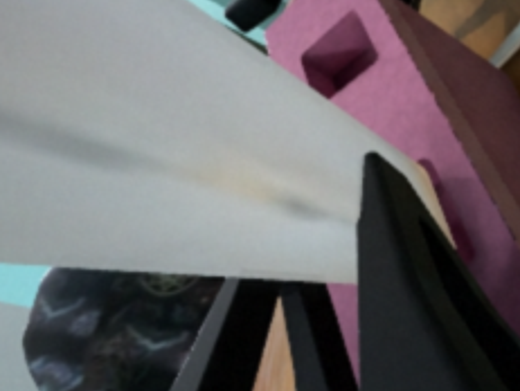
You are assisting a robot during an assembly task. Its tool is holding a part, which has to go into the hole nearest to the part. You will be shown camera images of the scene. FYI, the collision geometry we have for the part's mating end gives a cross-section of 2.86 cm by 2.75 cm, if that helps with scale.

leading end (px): [398, 225]
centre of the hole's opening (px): [403, 228]
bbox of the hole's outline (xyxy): [346, 152, 479, 307]
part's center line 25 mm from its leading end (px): [350, 207]
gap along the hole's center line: 3.7 mm
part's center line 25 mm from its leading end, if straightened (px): [343, 209]
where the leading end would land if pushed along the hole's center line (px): [404, 227]
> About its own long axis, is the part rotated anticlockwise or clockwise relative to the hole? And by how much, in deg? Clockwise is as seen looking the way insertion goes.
clockwise, 5°
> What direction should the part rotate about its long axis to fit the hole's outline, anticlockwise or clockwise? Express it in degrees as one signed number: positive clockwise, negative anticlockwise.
-5
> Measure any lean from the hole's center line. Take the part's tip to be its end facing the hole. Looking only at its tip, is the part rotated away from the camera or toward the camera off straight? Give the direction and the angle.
Away from the camera, 4°
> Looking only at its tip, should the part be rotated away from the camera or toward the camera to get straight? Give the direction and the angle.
Toward the camera, 4°
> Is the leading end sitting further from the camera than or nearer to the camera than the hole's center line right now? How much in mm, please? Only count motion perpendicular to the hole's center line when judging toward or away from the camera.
nearer, 0.2 mm
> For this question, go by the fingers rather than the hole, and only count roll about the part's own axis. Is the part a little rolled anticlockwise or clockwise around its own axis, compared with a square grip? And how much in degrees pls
clockwise, 1°
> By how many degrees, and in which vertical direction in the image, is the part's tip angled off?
2° down
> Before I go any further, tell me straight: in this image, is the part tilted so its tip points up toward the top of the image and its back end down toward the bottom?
No
